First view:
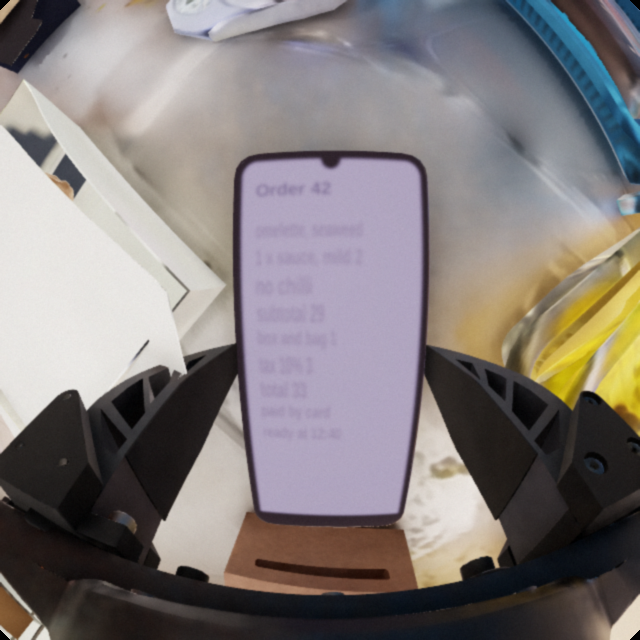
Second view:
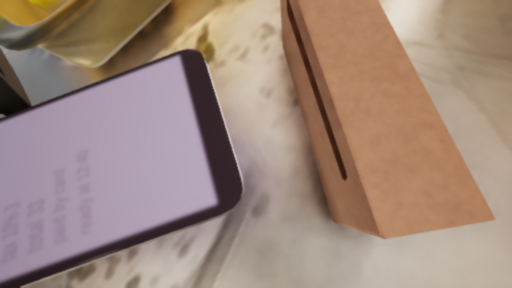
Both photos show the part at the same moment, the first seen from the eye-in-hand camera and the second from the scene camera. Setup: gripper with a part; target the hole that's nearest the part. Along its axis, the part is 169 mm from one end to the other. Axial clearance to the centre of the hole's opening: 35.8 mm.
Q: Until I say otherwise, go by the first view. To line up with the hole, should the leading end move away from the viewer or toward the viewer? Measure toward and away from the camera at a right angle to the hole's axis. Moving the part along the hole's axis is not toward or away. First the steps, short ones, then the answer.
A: The first view: leading end at (328, 524), hole at (323, 570)
The second view: leading end at (222, 114), hole at (310, 77)
Let g be the gap along the axis, d the offset away from the first view's camera, and s the offset to the right in the first view
s ≈ -3.6 mm
In the first view it looks 25.3 mm out along the axis: 0.6 g + 0.8 d + 0.01 s = 25.3
In the second view it looks 35.6 mm out along the axis: 0.98 g + 0.2 d + 0.09 s = 35.6
Solving: g = 35.7 mm, d = 4.9 mm
=> toward
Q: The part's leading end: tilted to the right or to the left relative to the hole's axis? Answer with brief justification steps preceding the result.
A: Leading end at (328, 524)
50 mm back along its center line: (329, 445)
If it were straight, that would be at (346, 444)
The difference has a component of 15.7 px to the left
At about 2.32 px/mm, that's 15.7 / 2.32 = 6.8 mm
Its rear end leans asin(6.8 / 50) = 8° that way, so its leading end points to the right
=> right
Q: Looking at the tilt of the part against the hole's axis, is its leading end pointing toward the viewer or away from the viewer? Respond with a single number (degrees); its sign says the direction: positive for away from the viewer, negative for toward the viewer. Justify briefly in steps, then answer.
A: If it were straight, the part would be seen about 45° from end-on
It's seen about 43° from end-on
Its rear end leans 45 - 43 = 2° toward the viewer, so its leading end points away from the viewer
=> 2
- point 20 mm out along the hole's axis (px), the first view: (328, 550)
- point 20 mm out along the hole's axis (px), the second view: (257, 91)
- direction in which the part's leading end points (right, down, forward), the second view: [0.94, -0.34, -0.02]
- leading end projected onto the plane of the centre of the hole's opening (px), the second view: (311, 92)
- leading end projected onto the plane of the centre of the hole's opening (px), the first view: (318, 563)
